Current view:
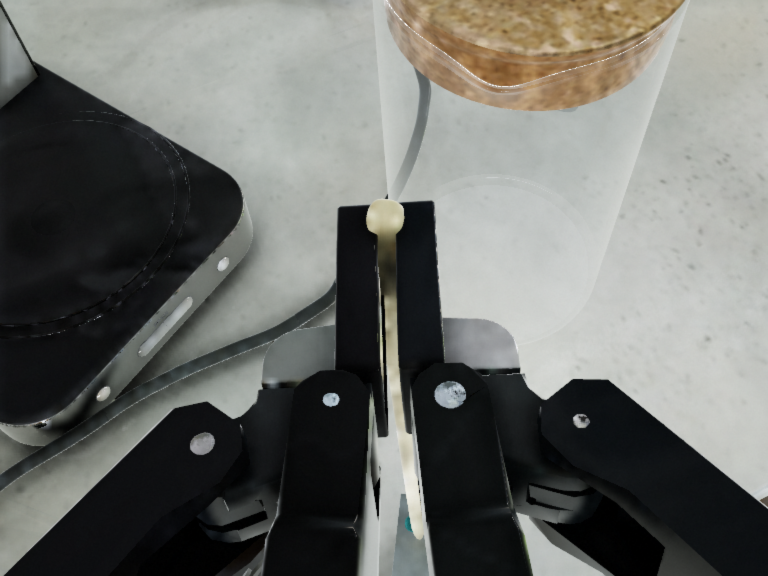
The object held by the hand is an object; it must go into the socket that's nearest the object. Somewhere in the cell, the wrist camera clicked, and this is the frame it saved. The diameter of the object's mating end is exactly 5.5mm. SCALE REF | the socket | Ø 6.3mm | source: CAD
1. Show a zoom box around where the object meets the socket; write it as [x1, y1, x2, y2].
[360, 476, 460, 576]
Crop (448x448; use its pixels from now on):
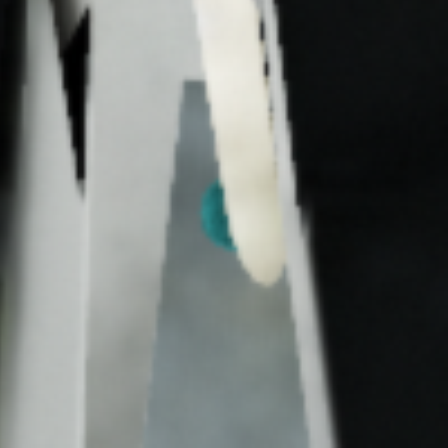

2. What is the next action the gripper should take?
Move the object 2.3 mm to the left and 6.1 mm toward the top of the picture. Then slide it straight in.

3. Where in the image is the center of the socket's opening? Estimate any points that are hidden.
[239, 212]

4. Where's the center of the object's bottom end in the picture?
[265, 272]

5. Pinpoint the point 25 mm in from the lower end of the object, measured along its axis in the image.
[257, 195]

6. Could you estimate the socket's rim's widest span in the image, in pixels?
72

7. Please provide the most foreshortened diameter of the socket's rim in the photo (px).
70

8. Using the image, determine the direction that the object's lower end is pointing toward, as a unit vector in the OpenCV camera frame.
[0.06, 0.50, 0.86]

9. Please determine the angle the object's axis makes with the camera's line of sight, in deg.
14.1

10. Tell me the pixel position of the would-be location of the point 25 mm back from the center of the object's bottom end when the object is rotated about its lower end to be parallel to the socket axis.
[263, 193]

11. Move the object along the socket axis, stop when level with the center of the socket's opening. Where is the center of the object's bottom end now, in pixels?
[266, 281]
